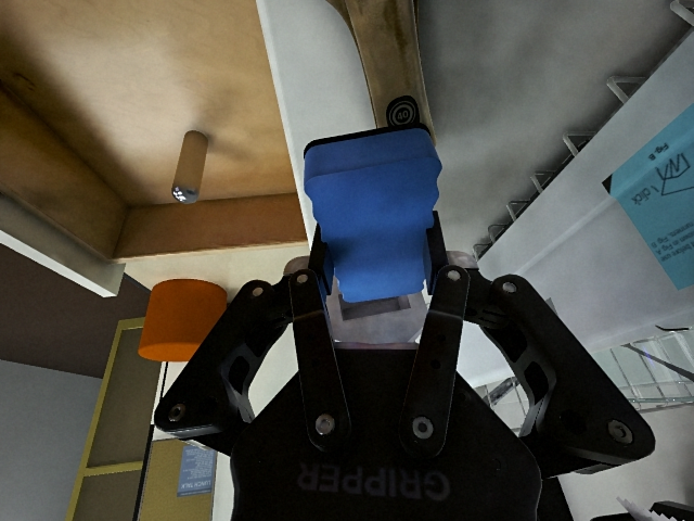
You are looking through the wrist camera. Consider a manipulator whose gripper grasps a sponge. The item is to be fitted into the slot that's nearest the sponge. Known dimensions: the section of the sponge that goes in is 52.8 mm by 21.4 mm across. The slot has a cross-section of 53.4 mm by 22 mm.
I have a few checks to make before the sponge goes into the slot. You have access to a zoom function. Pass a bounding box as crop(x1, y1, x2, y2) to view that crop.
crop(250, 70, 560, 380)
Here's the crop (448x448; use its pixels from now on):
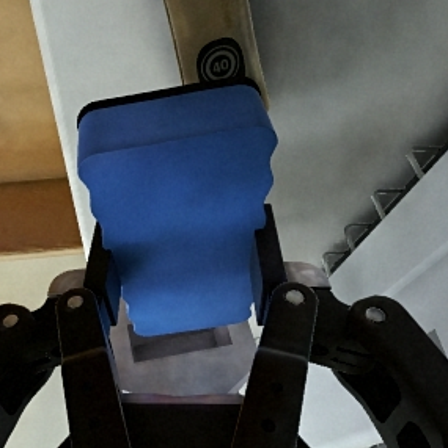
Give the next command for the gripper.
Tilt the sponge's rear end 8° to the right and 3° nearer to the camera, pivoting on its leading end. Twist it 5° anticlockwise, as seen from its rear end. Shift the sponge 3.5 mm to the left and 0.9 mm further from the camera. Then guide it straight in.
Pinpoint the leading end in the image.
x=190, y=310
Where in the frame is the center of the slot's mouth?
x=179, y=334
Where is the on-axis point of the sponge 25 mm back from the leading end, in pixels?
x=187, y=281
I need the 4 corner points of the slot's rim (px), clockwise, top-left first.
x=126, y=324, x=221, y=307, x=233, y=344, x=133, y=363
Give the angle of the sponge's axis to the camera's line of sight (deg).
29°
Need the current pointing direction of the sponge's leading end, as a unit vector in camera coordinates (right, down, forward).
[0.15, 0.55, 0.82]
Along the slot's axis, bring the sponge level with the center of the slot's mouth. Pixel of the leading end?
x=185, y=336
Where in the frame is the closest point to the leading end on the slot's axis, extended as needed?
x=183, y=307
